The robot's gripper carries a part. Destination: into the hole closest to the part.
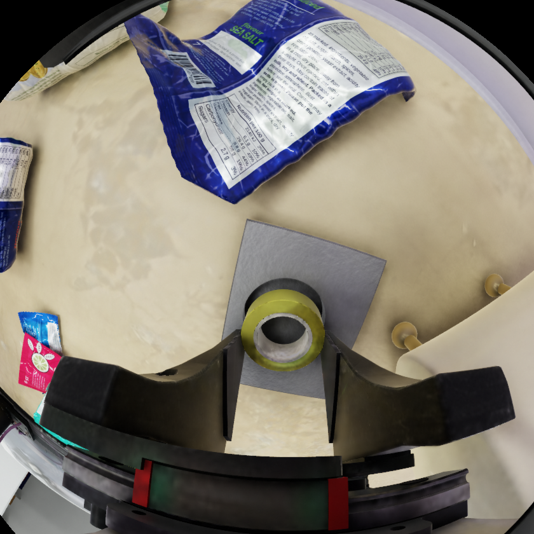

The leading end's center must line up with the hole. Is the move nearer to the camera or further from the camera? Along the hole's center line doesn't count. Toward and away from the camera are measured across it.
Nearer
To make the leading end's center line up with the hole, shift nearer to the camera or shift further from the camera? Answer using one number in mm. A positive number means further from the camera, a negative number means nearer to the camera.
-3.3
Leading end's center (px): (283, 325)
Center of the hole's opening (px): (284, 318)
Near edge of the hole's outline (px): (280, 278)
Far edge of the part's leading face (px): (286, 356)
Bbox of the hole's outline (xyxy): [242, 278, 325, 353]
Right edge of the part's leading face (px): (321, 322)
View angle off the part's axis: 29 degrees
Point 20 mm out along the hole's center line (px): (285, 333)
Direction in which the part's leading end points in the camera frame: [0.05, -0.42, 0.91]
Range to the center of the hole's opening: 15.1 cm
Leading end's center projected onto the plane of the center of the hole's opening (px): (283, 323)
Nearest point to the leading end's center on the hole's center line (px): (284, 320)
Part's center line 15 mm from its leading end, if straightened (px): (284, 336)
